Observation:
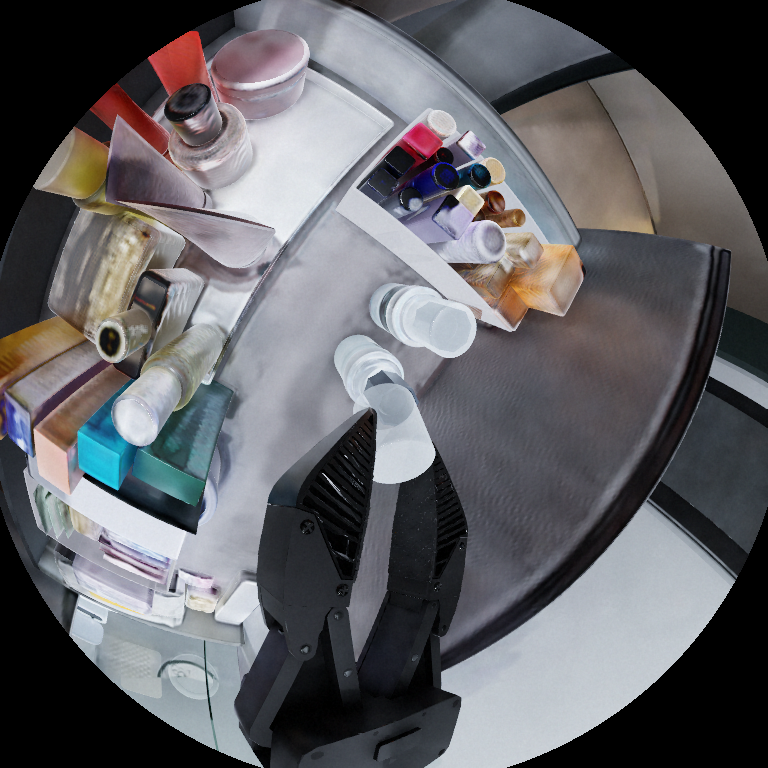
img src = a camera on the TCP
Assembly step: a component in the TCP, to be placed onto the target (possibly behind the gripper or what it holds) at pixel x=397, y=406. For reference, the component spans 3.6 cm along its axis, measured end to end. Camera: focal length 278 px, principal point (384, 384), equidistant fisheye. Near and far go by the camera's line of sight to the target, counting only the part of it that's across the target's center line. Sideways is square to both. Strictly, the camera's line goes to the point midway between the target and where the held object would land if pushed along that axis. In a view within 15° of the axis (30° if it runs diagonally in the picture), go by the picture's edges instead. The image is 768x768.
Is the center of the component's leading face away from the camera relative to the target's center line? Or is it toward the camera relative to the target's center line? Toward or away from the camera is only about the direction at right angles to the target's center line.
Toward
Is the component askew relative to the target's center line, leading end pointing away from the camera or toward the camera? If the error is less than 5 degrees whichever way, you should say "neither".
Toward
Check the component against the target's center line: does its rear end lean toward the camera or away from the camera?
Away
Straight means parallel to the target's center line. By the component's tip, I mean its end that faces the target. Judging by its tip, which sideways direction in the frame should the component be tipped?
Left
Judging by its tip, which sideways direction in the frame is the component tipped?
Right
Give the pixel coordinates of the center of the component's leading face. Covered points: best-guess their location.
(384, 408)
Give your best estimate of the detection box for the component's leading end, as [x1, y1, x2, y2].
[353, 383, 414, 429]
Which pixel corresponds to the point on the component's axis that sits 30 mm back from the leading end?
(397, 453)
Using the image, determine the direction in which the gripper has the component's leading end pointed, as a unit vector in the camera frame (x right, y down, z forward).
[-0.19, -0.60, 0.78]
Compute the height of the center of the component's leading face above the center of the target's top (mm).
9.5 mm
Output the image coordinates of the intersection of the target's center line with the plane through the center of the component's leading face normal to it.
(403, 414)
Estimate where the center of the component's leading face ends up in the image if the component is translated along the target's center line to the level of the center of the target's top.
(378, 400)
